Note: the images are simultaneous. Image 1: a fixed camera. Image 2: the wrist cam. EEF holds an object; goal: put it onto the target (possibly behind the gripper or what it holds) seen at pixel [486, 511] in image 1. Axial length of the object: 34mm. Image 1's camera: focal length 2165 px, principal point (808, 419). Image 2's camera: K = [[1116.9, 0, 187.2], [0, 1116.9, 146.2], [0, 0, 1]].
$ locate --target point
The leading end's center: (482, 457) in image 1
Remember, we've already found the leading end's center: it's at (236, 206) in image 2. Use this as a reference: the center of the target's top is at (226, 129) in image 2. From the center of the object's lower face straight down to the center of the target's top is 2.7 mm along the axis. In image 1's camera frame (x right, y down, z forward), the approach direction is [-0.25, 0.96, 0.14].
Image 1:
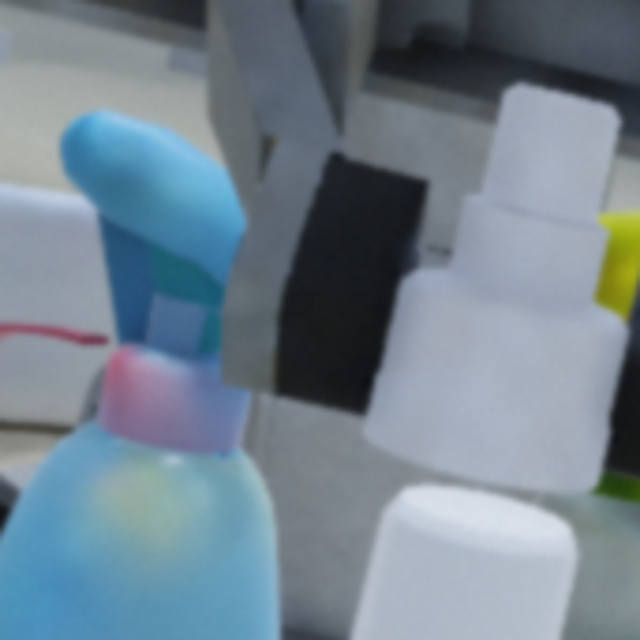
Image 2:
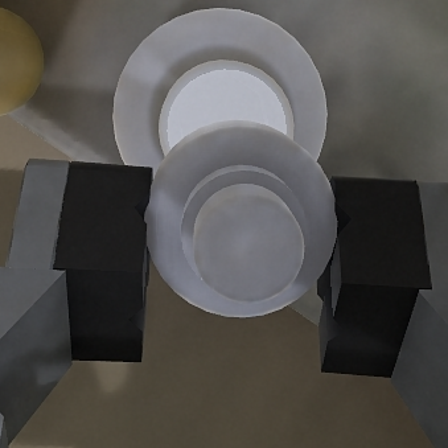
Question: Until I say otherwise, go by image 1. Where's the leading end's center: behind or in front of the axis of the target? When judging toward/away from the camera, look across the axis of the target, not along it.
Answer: Behind

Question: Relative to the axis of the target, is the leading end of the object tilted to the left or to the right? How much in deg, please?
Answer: 0 degrees

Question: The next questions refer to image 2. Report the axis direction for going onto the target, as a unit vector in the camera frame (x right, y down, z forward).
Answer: [0.01, -0.06, 1.00]

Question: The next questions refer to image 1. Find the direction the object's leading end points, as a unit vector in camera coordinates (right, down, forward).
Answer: [-0.24, 0.96, 0.14]

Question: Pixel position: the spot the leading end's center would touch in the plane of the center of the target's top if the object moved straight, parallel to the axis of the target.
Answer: (475, 486)

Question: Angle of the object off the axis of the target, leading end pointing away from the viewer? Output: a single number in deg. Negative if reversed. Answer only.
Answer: 0

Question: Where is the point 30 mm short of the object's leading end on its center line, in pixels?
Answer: (555, 138)

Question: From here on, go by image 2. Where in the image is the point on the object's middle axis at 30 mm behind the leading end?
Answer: (247, 244)

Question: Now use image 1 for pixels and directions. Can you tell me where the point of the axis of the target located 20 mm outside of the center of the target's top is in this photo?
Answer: (538, 291)

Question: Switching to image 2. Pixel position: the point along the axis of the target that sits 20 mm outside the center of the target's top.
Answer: (231, 137)

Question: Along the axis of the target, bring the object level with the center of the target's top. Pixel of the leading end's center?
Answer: (235, 204)

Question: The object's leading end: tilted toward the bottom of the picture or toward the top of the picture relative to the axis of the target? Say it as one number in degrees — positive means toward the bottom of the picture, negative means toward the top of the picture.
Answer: 0
